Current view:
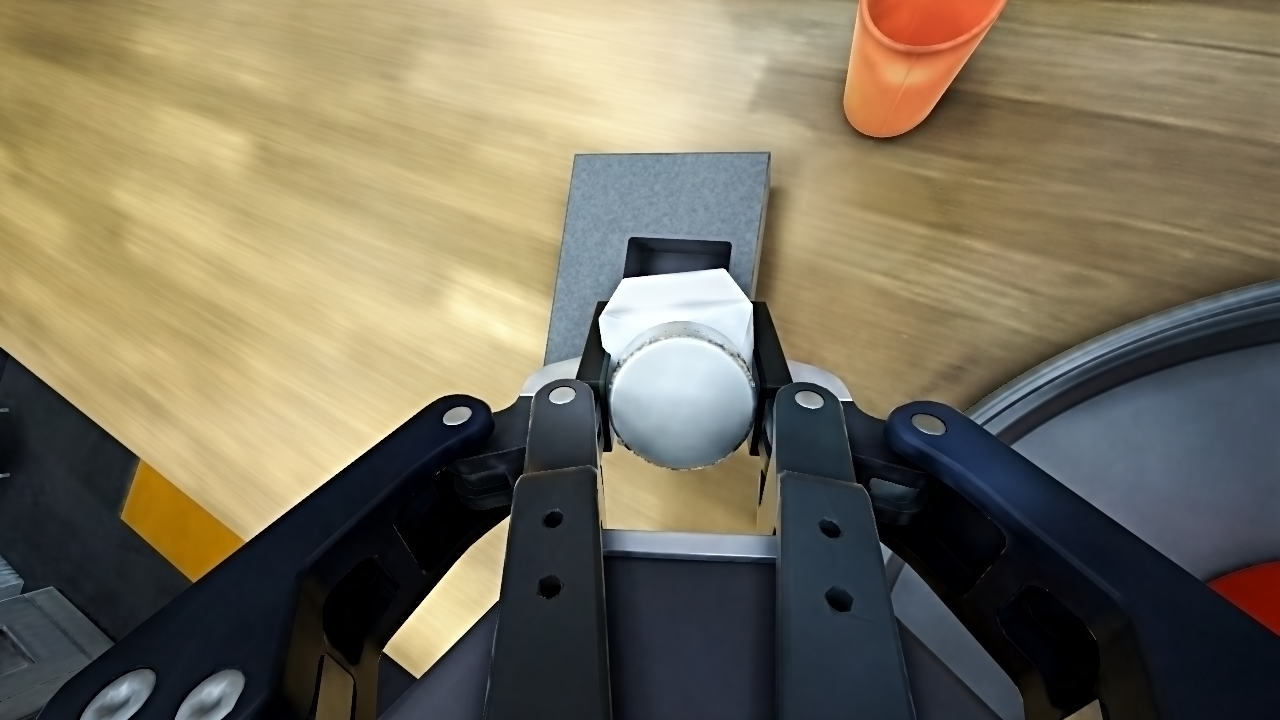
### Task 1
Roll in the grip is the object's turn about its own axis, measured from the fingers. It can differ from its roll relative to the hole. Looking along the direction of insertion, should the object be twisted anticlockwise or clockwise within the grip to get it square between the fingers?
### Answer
clockwise
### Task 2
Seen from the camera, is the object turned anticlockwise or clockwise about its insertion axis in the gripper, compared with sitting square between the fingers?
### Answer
Anticlockwise
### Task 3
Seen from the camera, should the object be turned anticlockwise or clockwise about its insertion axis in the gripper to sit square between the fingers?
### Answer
Clockwise
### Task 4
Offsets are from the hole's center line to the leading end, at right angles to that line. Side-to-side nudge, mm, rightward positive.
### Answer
-5 mm
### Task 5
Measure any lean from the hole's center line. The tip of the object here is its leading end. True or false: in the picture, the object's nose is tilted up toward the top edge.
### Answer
True
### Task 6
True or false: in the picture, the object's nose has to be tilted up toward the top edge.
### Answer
False
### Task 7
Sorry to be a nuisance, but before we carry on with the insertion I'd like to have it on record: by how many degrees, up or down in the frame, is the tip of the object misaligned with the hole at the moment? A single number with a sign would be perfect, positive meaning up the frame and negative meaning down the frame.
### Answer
+24.1°
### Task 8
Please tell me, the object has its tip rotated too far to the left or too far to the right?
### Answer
Too far to the left.
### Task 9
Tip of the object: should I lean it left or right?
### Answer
Right.
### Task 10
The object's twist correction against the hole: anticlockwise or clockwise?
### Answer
The twist correction is clockwise.
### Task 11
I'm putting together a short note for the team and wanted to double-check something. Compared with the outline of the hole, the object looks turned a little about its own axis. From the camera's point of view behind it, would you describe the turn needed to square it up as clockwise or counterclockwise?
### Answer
Clockwise
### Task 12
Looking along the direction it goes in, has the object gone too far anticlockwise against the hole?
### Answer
Yes
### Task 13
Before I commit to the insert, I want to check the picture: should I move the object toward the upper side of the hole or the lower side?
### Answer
Move it toward the upper side in the picture.
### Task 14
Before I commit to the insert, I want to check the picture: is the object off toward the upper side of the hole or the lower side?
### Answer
It's off toward the lower side in the picture.
